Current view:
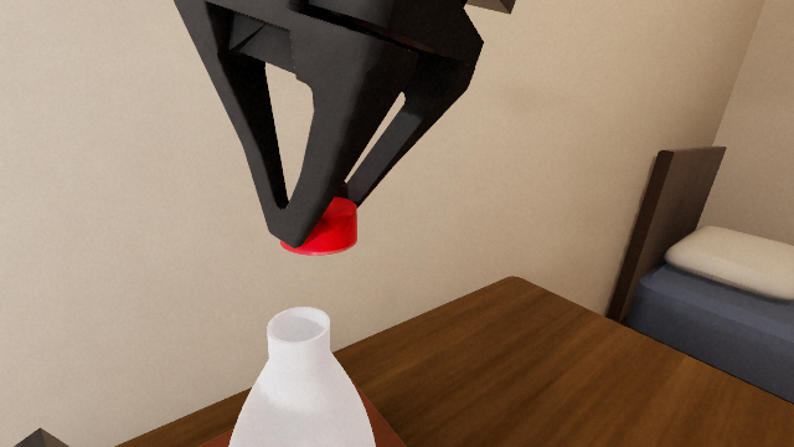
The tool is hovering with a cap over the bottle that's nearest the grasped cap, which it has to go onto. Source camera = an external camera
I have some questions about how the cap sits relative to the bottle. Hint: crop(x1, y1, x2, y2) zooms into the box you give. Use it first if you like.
crop(200, 190, 380, 370)
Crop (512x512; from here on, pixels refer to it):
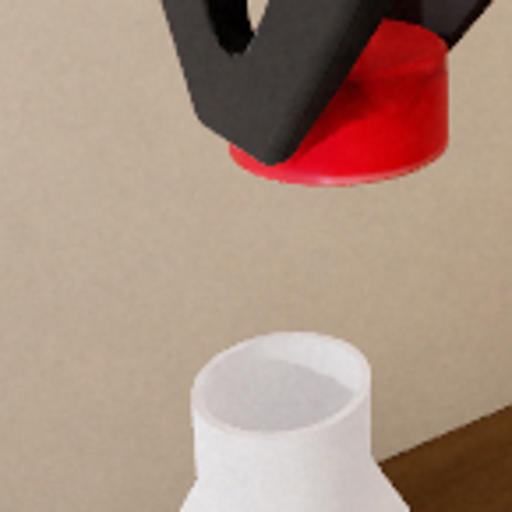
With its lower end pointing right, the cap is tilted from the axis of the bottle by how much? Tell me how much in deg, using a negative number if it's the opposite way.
0.9
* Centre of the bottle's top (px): (283, 380)
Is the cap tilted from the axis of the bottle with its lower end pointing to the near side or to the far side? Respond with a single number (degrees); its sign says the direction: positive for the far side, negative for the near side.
-0.8
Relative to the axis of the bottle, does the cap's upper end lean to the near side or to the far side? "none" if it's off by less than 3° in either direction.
none
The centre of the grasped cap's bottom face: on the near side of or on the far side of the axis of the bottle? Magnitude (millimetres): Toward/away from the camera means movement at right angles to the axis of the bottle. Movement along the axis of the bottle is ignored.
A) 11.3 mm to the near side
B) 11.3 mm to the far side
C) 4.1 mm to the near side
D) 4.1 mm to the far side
B
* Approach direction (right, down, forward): [-0.06, 0.94, 0.33]
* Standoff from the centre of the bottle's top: 31.7 mm
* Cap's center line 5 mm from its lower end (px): (340, 111)
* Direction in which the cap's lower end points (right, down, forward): [-0.04, 0.95, 0.32]
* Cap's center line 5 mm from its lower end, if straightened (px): (341, 111)
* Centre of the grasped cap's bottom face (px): (341, 143)
